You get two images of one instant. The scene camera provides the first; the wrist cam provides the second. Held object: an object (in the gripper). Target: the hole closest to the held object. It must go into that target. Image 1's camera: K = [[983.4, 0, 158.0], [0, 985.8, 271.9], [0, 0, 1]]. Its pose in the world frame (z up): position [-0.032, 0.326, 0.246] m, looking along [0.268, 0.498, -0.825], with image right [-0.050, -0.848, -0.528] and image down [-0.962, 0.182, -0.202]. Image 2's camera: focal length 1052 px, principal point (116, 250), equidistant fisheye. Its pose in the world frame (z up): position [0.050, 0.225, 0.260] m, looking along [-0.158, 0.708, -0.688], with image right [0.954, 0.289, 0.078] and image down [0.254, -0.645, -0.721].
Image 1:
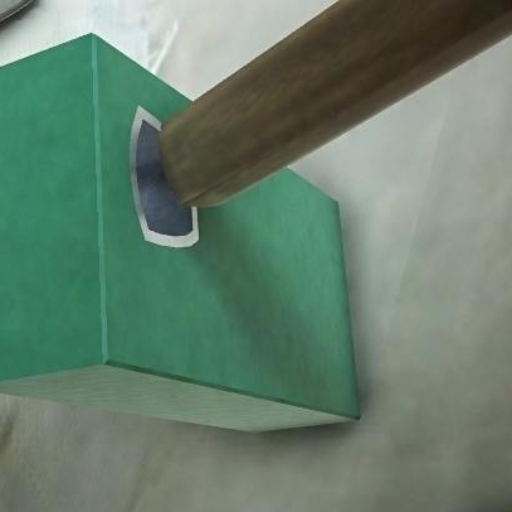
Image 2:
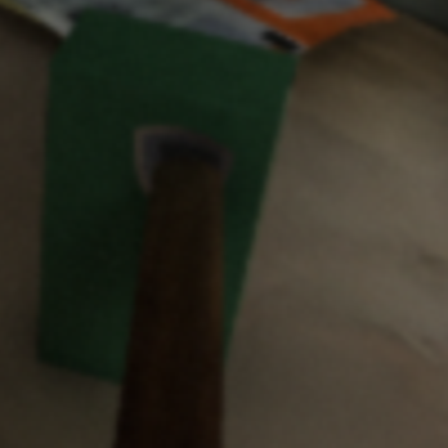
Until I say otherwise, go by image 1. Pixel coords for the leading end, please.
(186, 171)
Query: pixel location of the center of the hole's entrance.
(164, 183)
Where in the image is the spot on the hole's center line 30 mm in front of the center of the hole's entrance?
(344, 135)
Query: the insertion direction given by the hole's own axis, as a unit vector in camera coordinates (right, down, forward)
[-0.85, 0.18, 0.50]
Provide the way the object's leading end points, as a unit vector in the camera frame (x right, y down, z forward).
[-0.71, 0.39, 0.59]
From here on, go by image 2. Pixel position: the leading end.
(185, 183)
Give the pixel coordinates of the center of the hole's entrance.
(180, 165)
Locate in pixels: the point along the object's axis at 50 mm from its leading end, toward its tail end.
(174, 322)
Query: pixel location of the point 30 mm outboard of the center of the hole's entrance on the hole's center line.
(142, 257)
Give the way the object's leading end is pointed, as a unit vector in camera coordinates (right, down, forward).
[0.09, -0.53, 0.84]
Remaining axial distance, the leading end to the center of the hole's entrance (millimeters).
2.7 mm
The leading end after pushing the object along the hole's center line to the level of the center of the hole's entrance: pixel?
(188, 176)
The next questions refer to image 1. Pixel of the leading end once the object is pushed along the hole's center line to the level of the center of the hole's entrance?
(171, 175)
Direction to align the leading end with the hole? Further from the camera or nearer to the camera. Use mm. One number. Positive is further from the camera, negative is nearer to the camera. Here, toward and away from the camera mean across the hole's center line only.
-2.9
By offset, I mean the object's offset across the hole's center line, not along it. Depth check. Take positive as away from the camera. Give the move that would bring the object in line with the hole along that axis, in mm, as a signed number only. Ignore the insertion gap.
-2.9
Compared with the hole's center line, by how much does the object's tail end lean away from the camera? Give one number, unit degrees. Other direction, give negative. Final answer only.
-6
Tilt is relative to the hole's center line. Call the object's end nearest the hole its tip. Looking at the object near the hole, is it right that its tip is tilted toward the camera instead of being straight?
No
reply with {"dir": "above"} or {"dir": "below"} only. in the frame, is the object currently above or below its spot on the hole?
{"dir": "above"}
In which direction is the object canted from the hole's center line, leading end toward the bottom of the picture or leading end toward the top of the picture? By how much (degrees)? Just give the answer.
Down, 14°
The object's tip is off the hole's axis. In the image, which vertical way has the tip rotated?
Down
